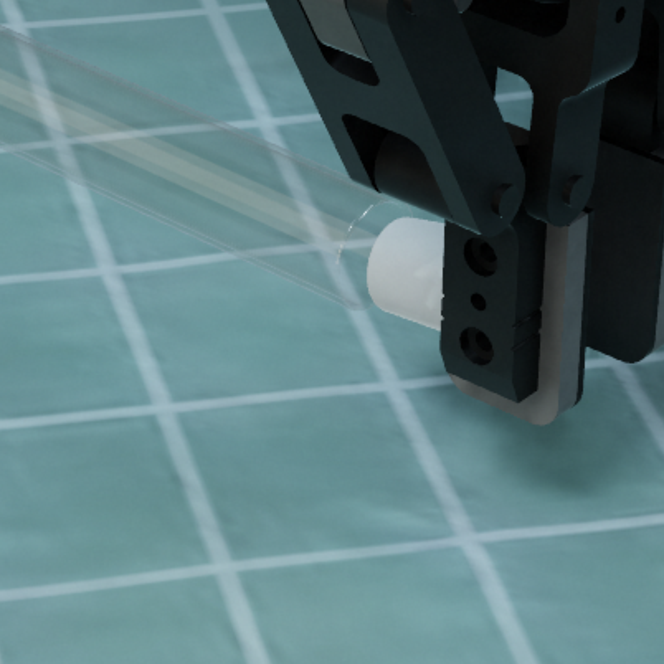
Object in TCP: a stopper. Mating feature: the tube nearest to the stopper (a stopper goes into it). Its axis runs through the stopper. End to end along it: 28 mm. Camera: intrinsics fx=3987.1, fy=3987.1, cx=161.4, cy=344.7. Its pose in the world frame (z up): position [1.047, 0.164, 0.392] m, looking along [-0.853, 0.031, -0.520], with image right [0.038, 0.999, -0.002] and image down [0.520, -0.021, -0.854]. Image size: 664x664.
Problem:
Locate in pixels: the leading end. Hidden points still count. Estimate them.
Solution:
(395, 263)

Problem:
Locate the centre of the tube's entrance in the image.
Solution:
(376, 254)

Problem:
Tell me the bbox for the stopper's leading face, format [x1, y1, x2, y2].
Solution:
[364, 215, 425, 311]

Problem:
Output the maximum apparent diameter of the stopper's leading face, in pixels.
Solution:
98

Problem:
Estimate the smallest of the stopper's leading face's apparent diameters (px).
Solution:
58

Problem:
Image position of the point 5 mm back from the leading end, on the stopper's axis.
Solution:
(419, 270)

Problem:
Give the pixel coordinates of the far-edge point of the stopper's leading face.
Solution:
(422, 275)

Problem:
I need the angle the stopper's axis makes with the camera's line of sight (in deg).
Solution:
54

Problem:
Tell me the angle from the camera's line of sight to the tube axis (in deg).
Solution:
56

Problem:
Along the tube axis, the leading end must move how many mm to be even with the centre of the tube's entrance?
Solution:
2.2 mm

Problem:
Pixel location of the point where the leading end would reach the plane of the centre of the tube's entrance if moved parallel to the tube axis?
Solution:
(385, 259)

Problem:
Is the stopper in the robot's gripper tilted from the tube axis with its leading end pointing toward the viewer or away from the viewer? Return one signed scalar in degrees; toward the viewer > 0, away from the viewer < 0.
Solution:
-4

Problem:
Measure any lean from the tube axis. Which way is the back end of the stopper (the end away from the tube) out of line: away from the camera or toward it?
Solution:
Toward it

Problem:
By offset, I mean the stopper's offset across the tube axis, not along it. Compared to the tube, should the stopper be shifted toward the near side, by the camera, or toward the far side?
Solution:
Toward the near side, 2.9 mm.

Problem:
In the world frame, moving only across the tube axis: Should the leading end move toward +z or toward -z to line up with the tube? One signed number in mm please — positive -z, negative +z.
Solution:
-1.8

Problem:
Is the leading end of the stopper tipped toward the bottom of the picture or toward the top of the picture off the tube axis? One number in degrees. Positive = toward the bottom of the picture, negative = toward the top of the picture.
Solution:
7

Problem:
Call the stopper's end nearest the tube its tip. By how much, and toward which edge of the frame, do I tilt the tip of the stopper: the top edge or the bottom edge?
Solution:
7° toward the top edge

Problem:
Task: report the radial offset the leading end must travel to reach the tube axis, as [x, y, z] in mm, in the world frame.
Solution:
[1.6, -1.6, 1.8]

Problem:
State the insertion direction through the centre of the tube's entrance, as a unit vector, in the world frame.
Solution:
[-0.71, -0.70, 0.00]
